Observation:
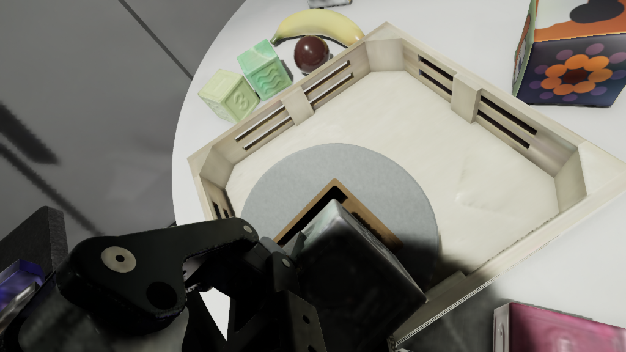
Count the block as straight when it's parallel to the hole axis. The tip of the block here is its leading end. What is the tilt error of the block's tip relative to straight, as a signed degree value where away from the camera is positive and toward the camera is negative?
+4°

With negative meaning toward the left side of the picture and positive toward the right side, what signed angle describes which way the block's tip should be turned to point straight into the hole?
+4°

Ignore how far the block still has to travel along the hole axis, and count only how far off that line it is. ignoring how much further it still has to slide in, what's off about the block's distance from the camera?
it's too far

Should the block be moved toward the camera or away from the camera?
toward the camera
